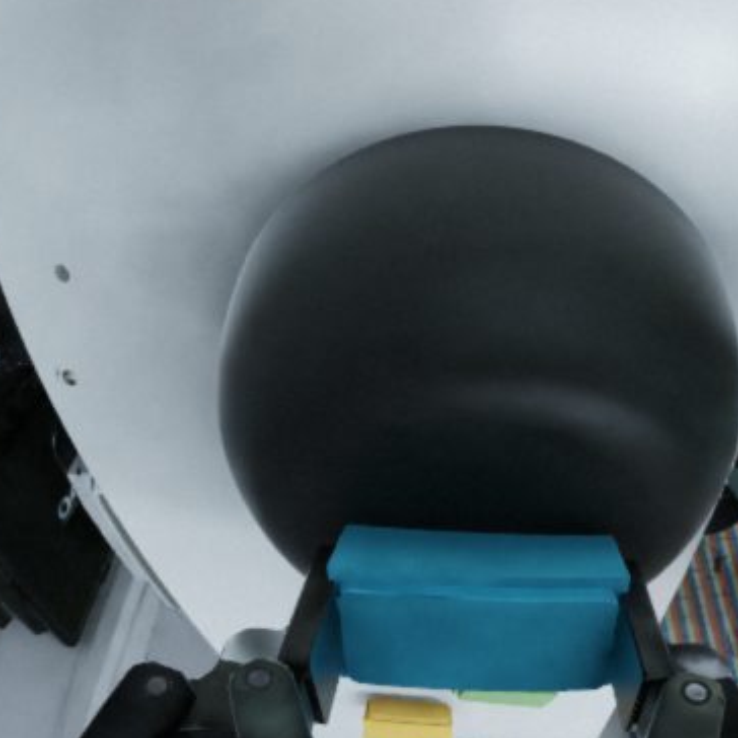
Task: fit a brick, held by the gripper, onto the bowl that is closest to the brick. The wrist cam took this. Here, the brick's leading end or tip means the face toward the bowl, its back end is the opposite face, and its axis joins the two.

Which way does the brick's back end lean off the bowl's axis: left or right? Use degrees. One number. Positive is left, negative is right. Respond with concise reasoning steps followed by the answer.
Leading end at (477, 588)
20 mm back along its center line: (477, 637)
If it were straight, that would be at (477, 661)
The difference has a component of 0.3 px left
At about 4.51 px/mm, that's 0.3 / 4.51 = 0.1 mm
Its back end leans asin(0.1 / 20) = 0° that way
Answer: 0
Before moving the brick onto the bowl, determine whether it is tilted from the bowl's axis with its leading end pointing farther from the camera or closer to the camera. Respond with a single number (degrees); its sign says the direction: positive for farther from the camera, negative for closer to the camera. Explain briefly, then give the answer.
If it were straight, the brick would be seen about 60° from end-on
It's seen about 34° from end-on
Its back end leans 60 - 34 = 26° closer to the camera, so its leading end points farther from the camera
Answer: 26
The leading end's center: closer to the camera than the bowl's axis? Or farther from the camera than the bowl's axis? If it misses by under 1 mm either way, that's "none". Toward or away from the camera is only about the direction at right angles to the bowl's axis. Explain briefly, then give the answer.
Leading end at (477, 588), bowl at (475, 550)
Gap along the axis ≈ 8.7 mm
Pushed straight on, it lands at (477, 559)
Its miss has a component of 8.5 px farther from the camera
Scale that way ≈ 2.15 px/mm
Offset = 8.5 / 2.15 = 4.0 mm
Answer: farther
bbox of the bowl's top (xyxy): [277, 402, 675, 636]
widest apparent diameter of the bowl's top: 398 px
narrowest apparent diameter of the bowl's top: 234 px
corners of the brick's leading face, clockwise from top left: (345, 523), (612, 535), (597, 637), (354, 629)
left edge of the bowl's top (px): (282, 539)
